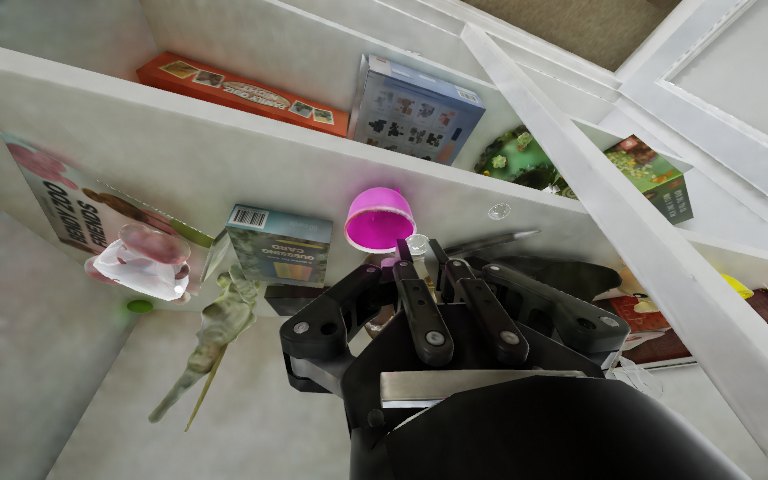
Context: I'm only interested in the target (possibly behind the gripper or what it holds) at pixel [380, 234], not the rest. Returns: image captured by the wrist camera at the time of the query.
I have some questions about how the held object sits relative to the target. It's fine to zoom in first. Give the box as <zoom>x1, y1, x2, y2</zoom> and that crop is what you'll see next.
<zoom>280, 90, 550, 360</zoom>
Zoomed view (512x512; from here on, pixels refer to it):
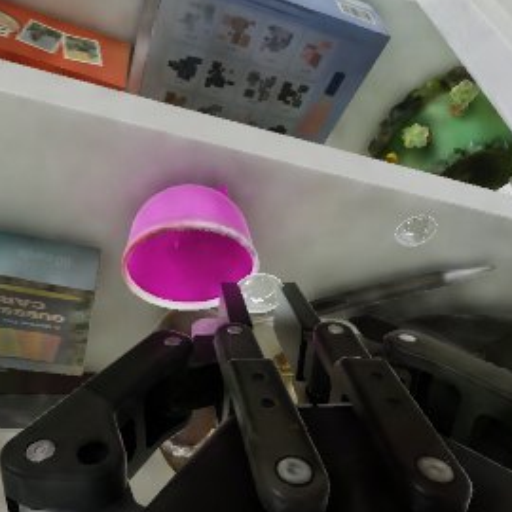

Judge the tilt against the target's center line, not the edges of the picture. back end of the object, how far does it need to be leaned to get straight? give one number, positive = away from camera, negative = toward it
+7°

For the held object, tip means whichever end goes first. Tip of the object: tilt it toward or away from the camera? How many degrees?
Toward, 7°

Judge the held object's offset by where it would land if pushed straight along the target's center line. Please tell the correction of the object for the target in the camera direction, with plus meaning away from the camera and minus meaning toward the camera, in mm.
+7.3 mm

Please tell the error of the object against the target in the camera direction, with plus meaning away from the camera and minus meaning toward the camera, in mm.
-7.3 mm
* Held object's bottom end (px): (257, 287)
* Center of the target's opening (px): (190, 273)
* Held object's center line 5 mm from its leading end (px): (259, 297)
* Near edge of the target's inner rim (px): (183, 230)
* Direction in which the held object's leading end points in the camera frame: [-0.03, -0.73, 0.68]
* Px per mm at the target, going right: 2.3
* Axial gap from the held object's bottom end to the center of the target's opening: 14.8 mm
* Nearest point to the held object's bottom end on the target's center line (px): (190, 302)
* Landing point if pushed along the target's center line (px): (253, 258)
